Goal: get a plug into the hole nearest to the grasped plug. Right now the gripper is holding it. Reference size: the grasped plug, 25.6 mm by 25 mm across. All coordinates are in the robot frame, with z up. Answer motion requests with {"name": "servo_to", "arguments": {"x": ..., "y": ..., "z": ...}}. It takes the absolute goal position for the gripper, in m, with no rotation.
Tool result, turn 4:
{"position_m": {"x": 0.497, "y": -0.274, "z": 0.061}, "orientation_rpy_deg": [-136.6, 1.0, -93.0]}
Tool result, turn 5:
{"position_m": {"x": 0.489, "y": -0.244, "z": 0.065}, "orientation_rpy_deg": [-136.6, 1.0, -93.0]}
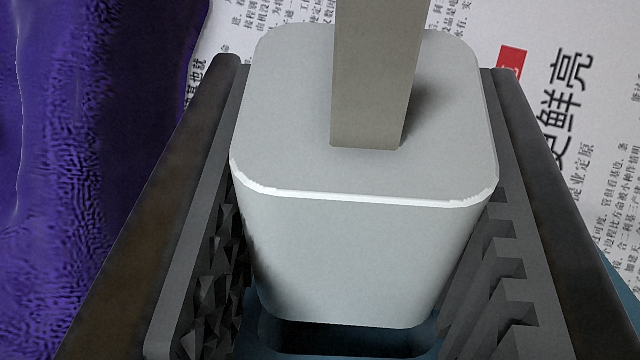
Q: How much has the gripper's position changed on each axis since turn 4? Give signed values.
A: {"x": -0.008, "y": 0.030, "z": 0.004}

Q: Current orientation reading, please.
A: [-136.6, 1.0, -93.0]

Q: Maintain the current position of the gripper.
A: {"name": "servo_to", "arguments": {"x": 0.489, "y": -0.244, "z": 0.065}}
